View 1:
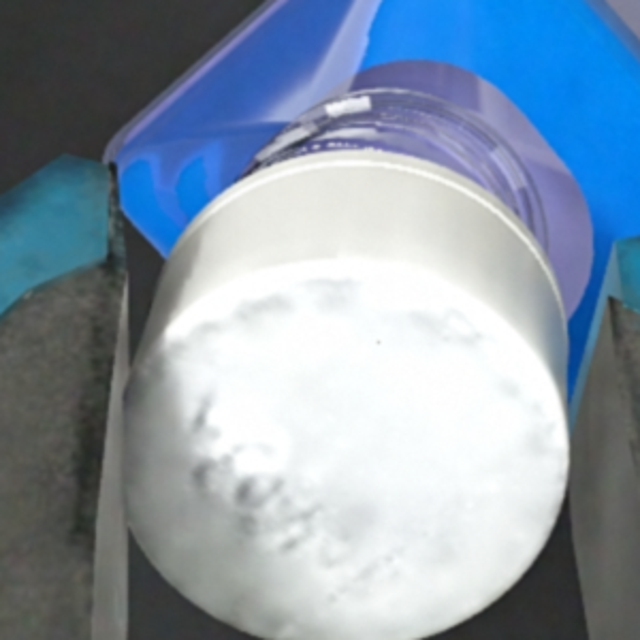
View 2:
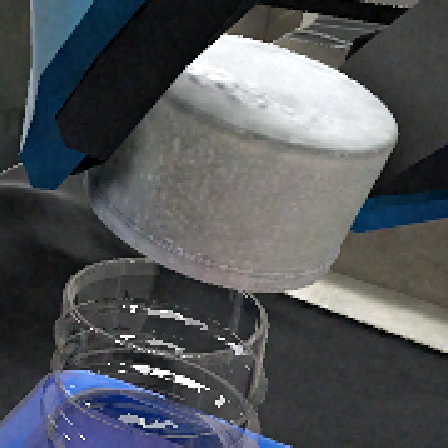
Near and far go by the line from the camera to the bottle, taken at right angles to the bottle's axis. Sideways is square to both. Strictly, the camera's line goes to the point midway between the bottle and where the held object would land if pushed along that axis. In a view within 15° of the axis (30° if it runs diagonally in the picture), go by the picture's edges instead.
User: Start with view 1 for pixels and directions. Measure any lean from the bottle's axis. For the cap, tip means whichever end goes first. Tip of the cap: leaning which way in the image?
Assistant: Left

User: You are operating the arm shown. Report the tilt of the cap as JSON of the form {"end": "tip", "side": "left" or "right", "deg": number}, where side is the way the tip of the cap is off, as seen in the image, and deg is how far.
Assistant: {"end": "tip", "side": "left", "deg": 6}

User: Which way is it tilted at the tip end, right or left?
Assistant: left

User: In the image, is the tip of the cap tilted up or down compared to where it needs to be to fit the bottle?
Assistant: up

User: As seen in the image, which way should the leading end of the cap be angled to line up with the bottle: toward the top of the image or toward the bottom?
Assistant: bottom

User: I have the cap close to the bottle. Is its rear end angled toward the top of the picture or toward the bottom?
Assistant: Bottom

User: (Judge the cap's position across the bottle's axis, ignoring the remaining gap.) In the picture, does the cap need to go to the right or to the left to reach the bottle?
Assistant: It needs to go to the left.
